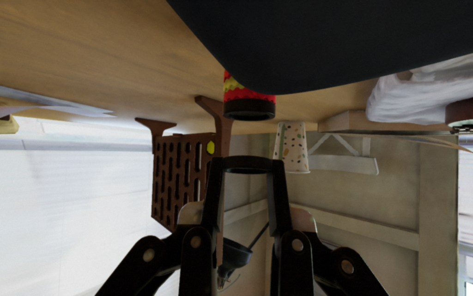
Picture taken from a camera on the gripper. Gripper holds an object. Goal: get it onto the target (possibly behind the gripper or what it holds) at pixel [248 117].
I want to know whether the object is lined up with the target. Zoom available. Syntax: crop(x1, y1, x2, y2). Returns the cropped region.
crop(200, 90, 310, 200)
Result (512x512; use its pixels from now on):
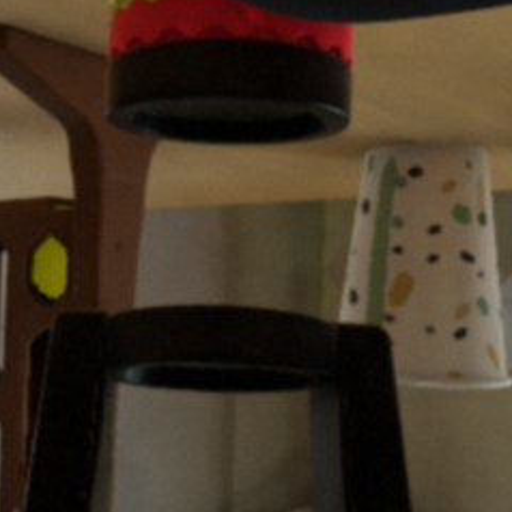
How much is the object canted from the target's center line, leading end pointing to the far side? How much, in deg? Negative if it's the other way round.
14
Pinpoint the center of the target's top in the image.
(226, 125)
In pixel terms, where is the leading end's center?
(217, 330)
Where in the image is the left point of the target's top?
(104, 122)
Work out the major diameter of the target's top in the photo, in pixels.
244 px
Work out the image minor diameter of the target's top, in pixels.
50 px
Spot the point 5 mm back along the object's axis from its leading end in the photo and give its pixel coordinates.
(216, 368)
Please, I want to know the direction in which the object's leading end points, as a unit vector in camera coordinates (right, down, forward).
[0.04, -0.97, 0.25]
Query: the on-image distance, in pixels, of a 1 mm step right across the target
7.6
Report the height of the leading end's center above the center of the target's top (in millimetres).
26.8 mm
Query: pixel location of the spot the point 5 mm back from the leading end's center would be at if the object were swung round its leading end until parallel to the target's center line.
(216, 368)
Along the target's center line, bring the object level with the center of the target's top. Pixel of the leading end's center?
(224, 122)
